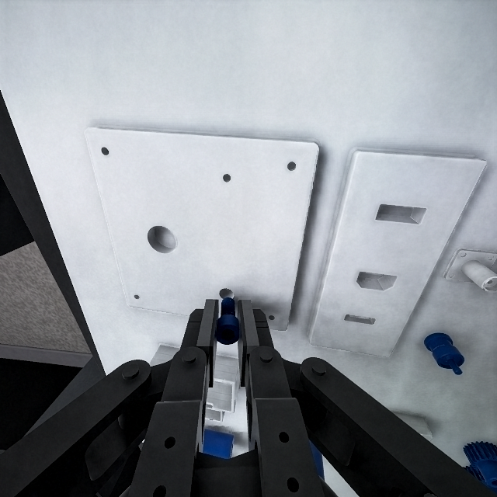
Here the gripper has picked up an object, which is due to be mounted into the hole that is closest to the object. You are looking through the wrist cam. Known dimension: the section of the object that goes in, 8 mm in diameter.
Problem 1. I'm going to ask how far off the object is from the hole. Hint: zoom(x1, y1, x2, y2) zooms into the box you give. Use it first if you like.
zoom(170, 270, 270, 370)
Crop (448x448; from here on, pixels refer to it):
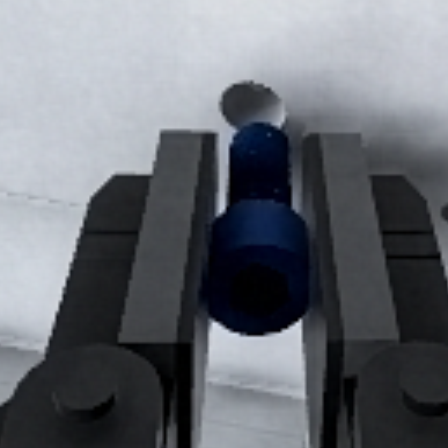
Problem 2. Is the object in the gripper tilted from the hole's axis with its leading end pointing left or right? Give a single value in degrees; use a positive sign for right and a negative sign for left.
-10
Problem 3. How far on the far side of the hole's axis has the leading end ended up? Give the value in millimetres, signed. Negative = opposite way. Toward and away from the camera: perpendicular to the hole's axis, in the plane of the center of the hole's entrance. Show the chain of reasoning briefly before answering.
Leading end at (259, 146), hole at (252, 109)
Gap along the axis ≈ 4.2 mm
Pushed straight in, it lands at (267, 126)
Its miss has a component of 10.2 px to the far side
Scale that way ≈ 5.64 px/mm
Offset = 10.2 / 5.64 = 1.8 mm
Answer: 1.8
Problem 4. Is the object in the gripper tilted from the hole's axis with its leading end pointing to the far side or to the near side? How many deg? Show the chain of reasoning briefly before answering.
Leading end at (259, 146)
20 mm back along its center line: (258, 242)
If it were straight, that would be at (219, 259)
The difference has a component of 24.0 px to the near side
At about 6.1 px/mm, that's 24.0 / 6.1 = 3.9 mm
Its rear end leans asin(3.9 / 20) = 11° that way, so its leading end points to the far side
Answer: 11° to the far side
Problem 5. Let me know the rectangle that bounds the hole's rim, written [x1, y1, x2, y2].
[221, 83, 284, 135]
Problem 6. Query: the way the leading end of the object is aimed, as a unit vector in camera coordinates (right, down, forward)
[-0.08, -0.34, 0.94]
